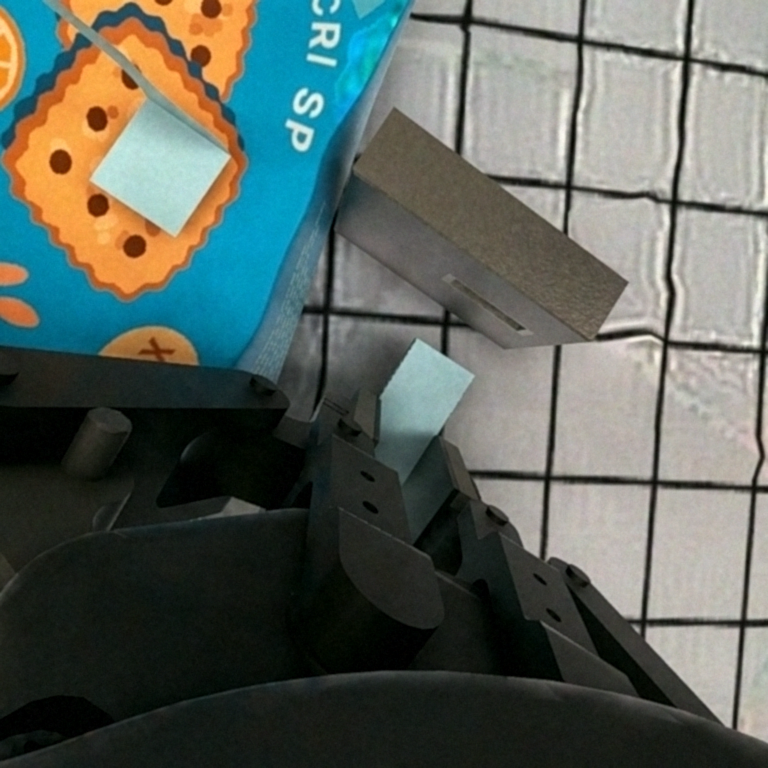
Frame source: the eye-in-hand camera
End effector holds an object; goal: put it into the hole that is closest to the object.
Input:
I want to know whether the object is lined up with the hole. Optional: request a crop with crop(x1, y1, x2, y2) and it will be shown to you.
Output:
crop(330, 250, 600, 520)
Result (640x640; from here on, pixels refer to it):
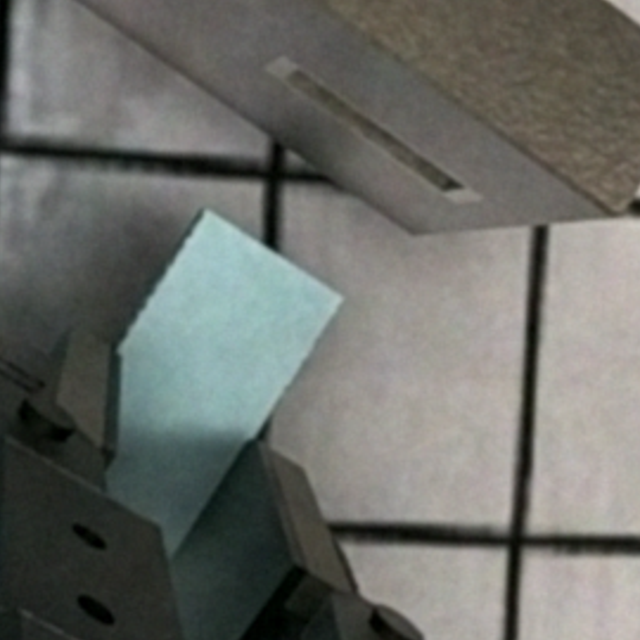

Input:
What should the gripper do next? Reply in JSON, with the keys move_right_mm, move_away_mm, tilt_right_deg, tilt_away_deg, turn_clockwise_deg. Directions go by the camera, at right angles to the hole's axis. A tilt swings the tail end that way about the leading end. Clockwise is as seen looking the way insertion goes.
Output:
{"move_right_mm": 2.1, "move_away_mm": -5.3, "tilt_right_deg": 0, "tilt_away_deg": -6, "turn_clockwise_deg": -1}

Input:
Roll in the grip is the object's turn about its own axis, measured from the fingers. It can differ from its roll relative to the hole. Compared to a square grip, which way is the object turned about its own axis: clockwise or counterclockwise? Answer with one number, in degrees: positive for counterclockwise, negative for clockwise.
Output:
-2

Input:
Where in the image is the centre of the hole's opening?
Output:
(372, 132)

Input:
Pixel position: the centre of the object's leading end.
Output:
(273, 252)

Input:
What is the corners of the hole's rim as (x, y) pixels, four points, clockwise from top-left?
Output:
(280, 78), (298, 68), (467, 188), (442, 192)

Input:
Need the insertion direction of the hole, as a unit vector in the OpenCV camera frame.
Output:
[0.54, -0.84, 0.06]

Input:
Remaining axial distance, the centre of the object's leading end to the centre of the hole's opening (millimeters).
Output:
17 mm

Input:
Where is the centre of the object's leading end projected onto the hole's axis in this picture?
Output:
(293, 256)

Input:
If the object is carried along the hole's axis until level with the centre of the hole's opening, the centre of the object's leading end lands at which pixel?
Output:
(350, 132)

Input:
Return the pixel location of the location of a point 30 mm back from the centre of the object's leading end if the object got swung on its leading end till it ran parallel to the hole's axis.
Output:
(131, 473)
